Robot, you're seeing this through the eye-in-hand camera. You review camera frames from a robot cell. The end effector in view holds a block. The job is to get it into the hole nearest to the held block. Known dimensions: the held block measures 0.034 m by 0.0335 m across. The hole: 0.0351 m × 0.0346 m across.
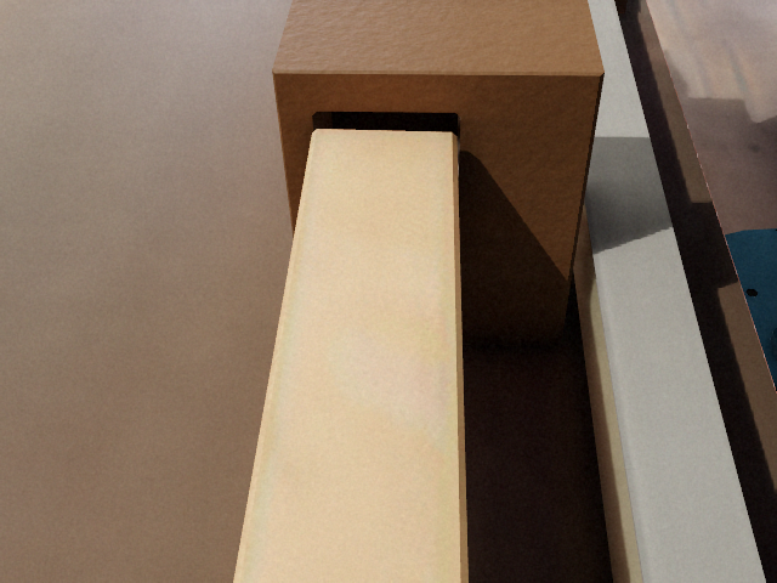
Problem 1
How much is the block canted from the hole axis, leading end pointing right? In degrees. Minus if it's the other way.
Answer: -1
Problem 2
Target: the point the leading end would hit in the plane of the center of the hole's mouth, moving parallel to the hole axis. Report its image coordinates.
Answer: [385, 180]
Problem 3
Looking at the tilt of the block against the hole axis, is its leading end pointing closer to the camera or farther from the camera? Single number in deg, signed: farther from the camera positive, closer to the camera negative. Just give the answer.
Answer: -1
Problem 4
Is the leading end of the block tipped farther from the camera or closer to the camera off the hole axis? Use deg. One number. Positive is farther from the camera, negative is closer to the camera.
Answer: -1
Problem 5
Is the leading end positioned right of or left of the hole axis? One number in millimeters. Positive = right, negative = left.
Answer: 0
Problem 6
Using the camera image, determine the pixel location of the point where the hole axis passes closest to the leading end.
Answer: [387, 180]
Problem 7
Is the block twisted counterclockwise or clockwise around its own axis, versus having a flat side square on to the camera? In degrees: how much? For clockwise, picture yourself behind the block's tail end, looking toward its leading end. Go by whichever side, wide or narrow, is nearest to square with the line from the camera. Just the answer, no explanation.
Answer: Counterclockwise, 3°
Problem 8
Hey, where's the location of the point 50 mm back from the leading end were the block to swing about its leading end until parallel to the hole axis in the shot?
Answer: [370, 335]
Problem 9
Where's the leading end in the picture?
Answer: [384, 187]
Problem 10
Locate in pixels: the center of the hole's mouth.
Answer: [387, 173]
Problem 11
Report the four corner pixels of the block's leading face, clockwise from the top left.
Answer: [312, 126], [457, 130], [449, 241], [319, 237]
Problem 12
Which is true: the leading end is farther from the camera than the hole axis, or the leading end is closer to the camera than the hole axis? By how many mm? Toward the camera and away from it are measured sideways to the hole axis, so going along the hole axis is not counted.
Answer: Farther, 2 mm
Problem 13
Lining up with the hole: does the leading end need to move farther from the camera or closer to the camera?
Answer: Closer
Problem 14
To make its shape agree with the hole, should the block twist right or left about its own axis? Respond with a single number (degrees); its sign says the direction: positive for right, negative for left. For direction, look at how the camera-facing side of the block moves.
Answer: -1
